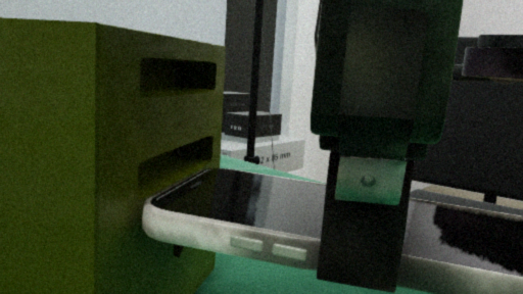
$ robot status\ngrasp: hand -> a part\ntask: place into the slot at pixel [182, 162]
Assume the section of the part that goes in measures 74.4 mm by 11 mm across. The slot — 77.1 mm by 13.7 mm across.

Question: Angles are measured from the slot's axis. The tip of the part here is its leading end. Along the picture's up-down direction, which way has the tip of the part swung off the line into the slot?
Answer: Upward
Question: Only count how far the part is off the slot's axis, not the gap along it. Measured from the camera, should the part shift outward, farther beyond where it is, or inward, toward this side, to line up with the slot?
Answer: Outward
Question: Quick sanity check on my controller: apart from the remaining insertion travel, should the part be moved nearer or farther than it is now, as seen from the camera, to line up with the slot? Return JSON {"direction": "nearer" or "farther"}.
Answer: {"direction": "farther"}
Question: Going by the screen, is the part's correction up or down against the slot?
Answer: The correction is up on the screen.
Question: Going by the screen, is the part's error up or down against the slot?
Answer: The error is down on the screen.
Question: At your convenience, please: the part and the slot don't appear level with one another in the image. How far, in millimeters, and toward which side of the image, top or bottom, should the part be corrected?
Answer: Toward the top, 12.7 mm
